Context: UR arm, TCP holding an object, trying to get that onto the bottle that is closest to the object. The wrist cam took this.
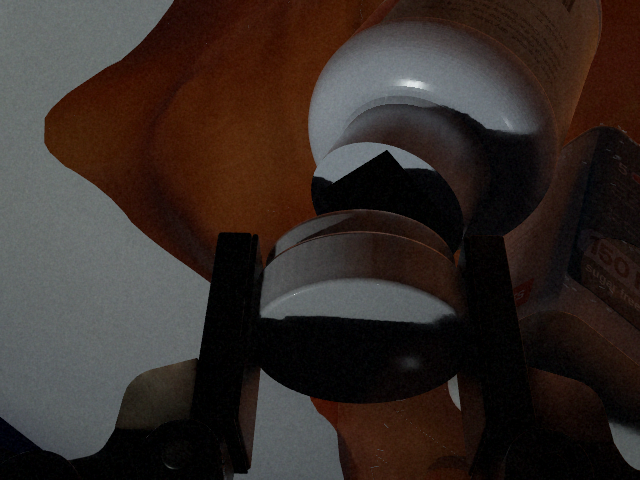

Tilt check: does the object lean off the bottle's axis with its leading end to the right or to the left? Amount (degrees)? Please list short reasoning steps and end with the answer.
Leading end at [359, 275]
10 mm back along its center line: [359, 318]
If it were straight, that would be at [338, 311]
The difference has a component of 21.6 px to the right
At about 5.52 px/mm, that's 21.6 / 5.52 = 3.9 mm
Its back end leans asin(3.9 / 10) = 23° that way, so its leading end points to the left
Answer: 23° left

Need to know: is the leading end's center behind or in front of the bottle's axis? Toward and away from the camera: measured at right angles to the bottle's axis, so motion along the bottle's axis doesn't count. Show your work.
Leading end at [359, 275], bottle at [384, 212]
Gap along the axis ≈ 12.0 mm
Pushed straight on, it lands at [382, 236]
Its miss has a component of 22.1 px away from the viewer
Scale that way ≈ 3.57 px/mm
Offset = 22.1 / 3.57 = 6.2 mm
Answer: Behind

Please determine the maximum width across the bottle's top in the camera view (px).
163

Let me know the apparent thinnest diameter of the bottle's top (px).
118
